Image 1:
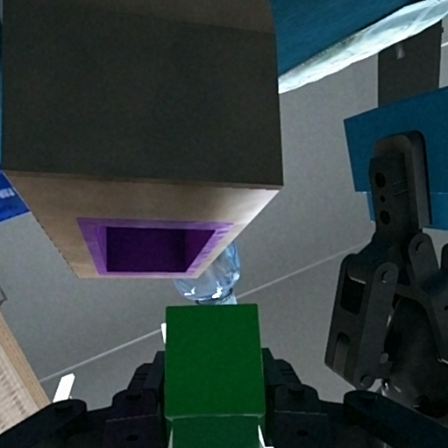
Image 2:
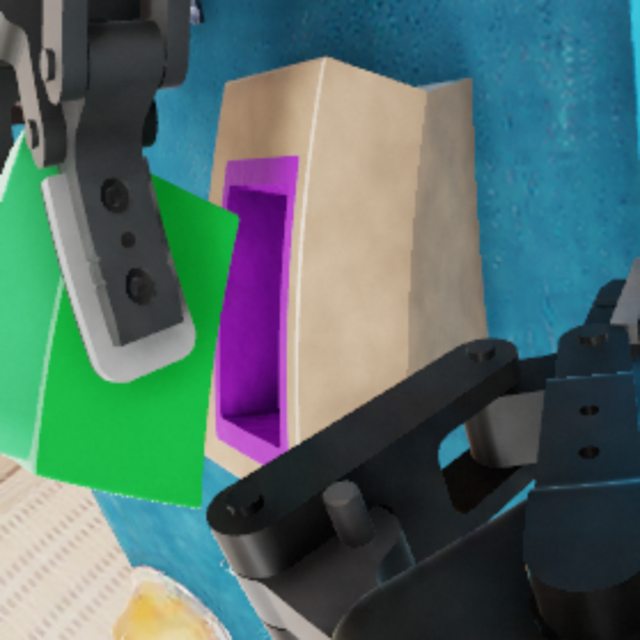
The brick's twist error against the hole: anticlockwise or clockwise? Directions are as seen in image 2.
The twist error is anticlockwise.

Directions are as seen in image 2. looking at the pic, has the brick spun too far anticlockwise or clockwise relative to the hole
anticlockwise

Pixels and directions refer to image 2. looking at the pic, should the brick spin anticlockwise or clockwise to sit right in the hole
clockwise

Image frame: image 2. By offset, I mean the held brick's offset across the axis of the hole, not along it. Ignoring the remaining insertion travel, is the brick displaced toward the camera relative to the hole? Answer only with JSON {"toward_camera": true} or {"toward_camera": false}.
{"toward_camera": true}

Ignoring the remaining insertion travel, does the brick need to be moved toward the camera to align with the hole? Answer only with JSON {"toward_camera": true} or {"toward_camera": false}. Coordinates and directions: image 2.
{"toward_camera": false}

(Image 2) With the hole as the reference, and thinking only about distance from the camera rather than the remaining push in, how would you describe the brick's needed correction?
Further from the camera

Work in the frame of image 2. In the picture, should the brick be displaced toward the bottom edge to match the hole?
No

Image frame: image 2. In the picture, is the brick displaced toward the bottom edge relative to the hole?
Yes

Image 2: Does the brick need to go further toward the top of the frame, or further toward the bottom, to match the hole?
Further toward the top

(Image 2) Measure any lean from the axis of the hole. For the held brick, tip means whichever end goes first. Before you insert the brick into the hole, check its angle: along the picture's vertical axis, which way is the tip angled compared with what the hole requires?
Down
